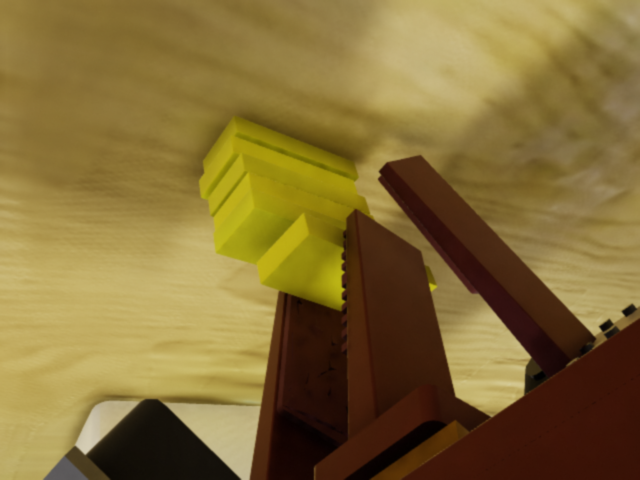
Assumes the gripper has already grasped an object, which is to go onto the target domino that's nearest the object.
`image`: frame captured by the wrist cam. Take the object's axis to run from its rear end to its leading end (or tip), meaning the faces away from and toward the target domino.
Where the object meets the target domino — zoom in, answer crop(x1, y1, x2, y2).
crop(120, 0, 510, 390)
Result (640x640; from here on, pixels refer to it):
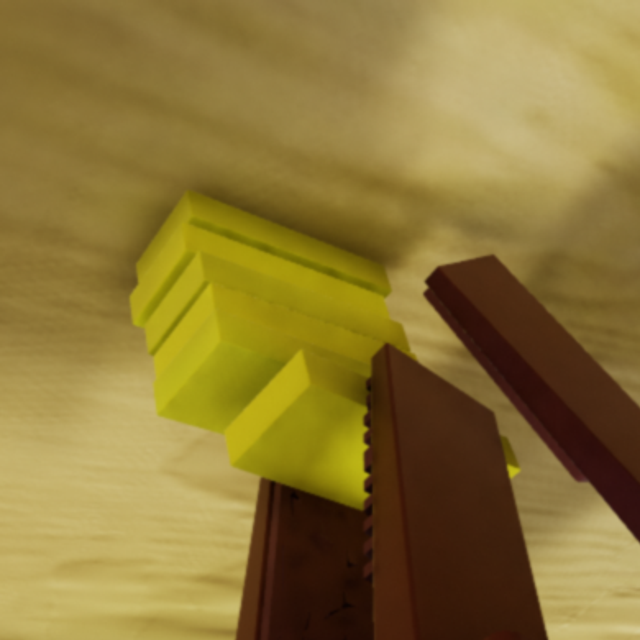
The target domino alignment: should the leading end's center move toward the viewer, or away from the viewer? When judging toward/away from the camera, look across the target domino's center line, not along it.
Away
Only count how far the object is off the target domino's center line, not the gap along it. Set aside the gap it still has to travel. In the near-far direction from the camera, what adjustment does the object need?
Move it farther from the camera.
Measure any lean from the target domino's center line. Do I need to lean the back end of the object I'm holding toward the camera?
No.
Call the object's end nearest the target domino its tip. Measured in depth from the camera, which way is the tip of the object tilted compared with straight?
Away from the camera
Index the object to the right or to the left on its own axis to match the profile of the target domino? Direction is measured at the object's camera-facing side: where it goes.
Left
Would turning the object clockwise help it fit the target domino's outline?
No.
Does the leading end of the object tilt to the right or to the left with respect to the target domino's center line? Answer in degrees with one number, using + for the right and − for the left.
-1
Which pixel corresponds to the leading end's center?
(372, 434)
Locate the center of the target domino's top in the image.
(299, 414)
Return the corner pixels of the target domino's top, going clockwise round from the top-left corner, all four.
(221, 339), (433, 412), (364, 476), (154, 417)
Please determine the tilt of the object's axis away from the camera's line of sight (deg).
51 degrees
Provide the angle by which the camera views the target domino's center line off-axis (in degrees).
52 degrees
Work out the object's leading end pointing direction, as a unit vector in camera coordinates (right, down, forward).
[-0.20, -0.72, 0.67]
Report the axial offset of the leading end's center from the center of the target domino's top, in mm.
11.6 mm
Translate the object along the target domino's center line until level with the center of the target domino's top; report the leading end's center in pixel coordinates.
(356, 380)
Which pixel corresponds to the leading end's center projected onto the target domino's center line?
(312, 468)
